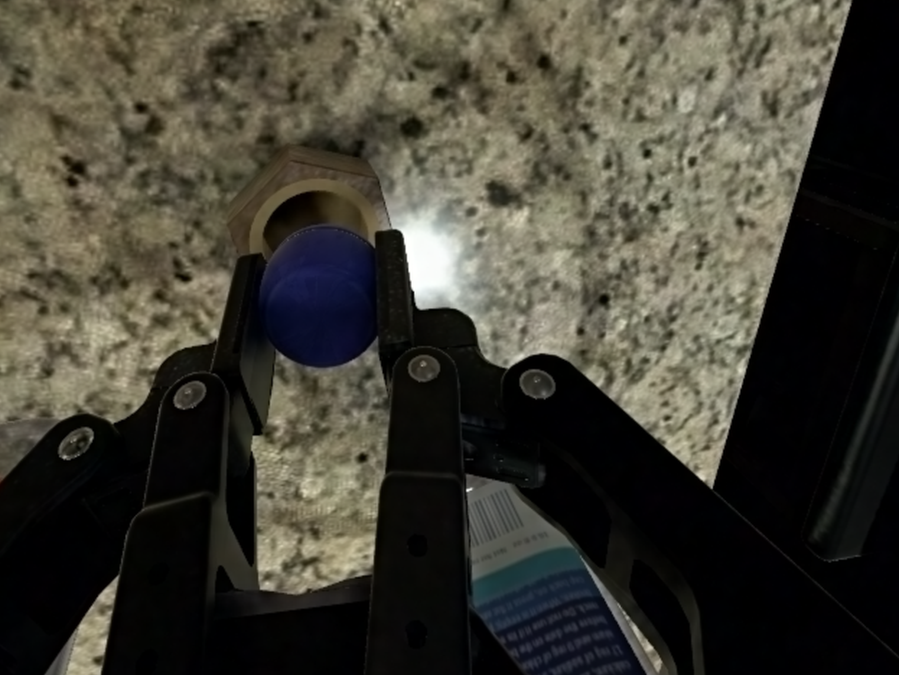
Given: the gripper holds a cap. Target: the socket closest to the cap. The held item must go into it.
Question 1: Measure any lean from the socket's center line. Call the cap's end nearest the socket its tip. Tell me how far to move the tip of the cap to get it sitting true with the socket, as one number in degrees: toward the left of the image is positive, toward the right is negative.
9.8°
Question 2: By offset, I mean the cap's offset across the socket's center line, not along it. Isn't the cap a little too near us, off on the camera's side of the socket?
Yes
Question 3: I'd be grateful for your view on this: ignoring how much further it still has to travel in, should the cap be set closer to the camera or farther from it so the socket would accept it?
farther
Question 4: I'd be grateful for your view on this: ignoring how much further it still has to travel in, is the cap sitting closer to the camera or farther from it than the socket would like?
closer
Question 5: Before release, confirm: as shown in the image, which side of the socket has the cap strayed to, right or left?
Right
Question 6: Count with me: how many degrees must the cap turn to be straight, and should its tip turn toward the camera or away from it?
3.6 degrees, toward the camera.
